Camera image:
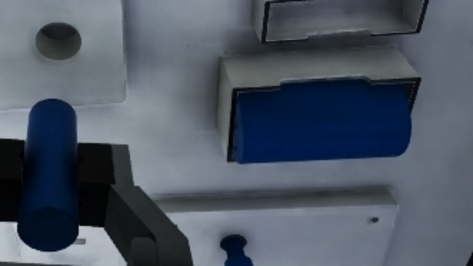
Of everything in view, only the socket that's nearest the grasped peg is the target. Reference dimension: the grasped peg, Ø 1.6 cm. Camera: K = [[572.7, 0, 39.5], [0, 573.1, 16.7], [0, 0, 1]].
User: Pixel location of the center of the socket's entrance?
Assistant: (58, 42)

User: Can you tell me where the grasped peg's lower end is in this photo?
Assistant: (52, 117)

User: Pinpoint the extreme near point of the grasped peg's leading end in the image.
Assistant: (53, 97)

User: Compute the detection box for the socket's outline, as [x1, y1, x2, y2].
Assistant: [35, 22, 81, 60]

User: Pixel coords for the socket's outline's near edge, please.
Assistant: (59, 22)

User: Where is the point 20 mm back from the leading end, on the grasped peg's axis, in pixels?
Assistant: (50, 157)

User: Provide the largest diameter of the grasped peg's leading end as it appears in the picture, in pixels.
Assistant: 48

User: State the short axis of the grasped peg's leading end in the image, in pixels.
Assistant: 39

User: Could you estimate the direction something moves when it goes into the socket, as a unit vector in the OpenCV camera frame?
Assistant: [0.05, -0.54, 0.84]

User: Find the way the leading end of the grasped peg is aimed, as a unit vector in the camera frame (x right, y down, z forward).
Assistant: [0.05, -0.44, 0.90]

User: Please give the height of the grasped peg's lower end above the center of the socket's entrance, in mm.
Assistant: 29.9

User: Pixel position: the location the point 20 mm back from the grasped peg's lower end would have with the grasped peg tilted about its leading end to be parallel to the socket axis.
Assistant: (50, 162)

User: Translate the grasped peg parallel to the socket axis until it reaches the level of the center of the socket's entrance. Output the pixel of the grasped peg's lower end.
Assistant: (54, 63)

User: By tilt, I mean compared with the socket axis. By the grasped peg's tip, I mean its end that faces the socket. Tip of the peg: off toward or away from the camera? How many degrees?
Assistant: Away, 6°

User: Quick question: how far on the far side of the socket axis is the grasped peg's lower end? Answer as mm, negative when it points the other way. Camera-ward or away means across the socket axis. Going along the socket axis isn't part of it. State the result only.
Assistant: 9.9

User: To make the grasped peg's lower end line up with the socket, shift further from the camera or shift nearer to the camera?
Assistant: nearer

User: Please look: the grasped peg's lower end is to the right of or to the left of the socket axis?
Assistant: left
